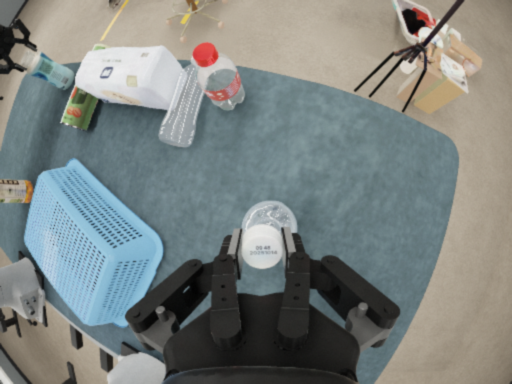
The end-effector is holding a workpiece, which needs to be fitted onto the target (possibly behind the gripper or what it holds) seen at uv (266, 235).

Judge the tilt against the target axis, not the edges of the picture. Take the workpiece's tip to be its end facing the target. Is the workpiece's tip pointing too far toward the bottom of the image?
No

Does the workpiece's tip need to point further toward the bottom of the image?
Yes
